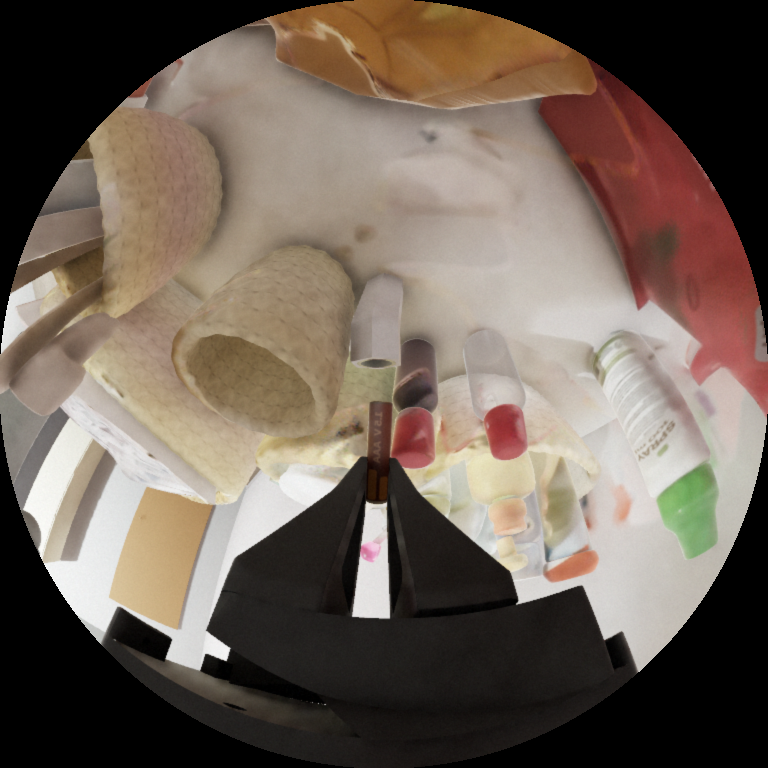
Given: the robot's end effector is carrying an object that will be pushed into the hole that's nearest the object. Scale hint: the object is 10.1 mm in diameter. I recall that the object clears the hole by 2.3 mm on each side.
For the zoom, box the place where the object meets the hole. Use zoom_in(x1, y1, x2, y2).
zoom_in(280, 300, 460, 480)
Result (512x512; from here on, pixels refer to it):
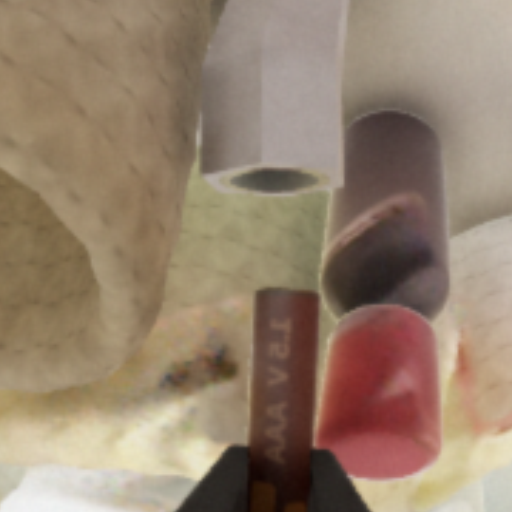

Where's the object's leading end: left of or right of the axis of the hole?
Right

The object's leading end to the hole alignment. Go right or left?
Left

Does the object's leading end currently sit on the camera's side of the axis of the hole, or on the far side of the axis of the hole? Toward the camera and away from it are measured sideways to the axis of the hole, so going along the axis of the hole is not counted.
Camera's side
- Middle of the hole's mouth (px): (274, 181)
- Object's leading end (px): (287, 290)
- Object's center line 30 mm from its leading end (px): (278, 488)
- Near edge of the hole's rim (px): (274, 170)
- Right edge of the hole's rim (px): (320, 180)
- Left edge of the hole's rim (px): (229, 181)
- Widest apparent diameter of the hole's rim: 91 px
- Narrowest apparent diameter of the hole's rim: 21 px
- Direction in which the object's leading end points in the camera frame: [0.04, -0.99, 0.13]
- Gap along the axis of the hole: 18.4 mm
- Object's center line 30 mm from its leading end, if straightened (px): (289, 489)
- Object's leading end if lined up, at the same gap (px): (275, 294)
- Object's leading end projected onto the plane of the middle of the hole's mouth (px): (285, 171)
